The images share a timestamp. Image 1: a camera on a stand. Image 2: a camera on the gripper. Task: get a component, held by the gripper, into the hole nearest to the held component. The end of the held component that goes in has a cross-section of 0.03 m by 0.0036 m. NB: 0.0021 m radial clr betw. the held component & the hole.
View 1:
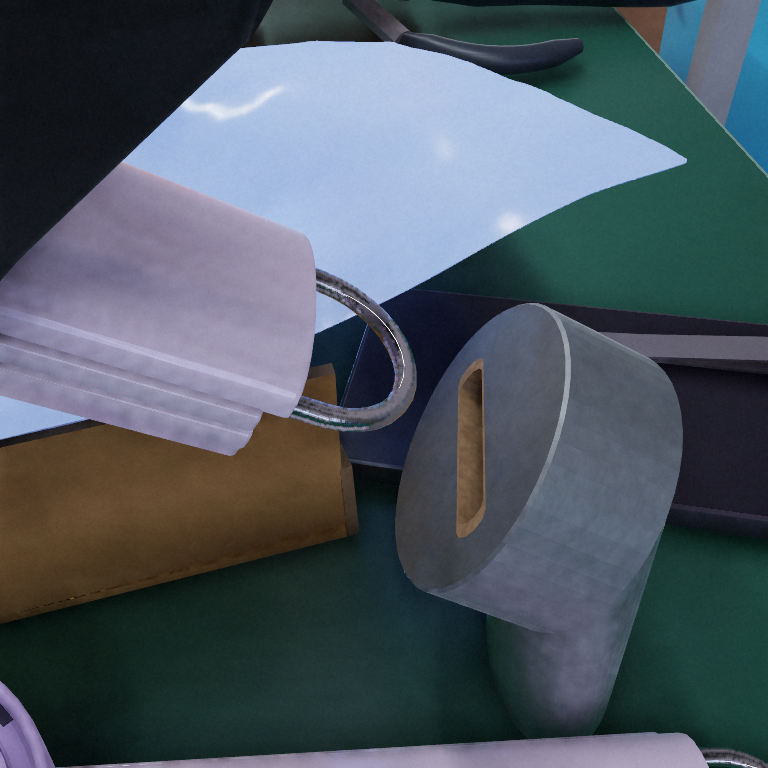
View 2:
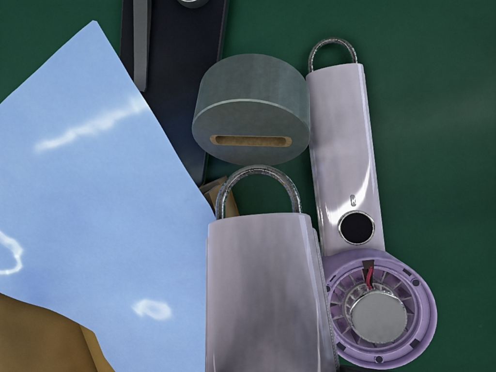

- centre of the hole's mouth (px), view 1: (470, 441)
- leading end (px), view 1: (414, 374)
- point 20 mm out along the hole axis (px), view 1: (374, 400)
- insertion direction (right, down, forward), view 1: [0.87, 0.38, 0.32]
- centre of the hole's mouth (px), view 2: (250, 141)
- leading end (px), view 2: (254, 165)
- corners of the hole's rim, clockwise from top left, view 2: (214, 135), (286, 137), (285, 146), (217, 144)
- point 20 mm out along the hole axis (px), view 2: (246, 179)
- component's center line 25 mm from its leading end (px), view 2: (259, 227)
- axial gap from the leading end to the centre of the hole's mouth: 20 mm
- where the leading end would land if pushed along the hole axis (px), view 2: (257, 124)
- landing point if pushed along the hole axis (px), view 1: (514, 419)

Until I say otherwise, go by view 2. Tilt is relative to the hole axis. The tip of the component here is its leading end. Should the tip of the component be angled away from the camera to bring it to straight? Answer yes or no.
no

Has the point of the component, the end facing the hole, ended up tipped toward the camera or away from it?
Away from it

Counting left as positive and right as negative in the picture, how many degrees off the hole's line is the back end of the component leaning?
-8°

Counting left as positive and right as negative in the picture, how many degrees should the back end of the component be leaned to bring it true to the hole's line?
8°

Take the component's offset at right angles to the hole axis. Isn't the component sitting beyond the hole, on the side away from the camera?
No

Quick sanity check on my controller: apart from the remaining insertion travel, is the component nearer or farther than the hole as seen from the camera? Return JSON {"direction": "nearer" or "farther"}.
{"direction": "nearer"}
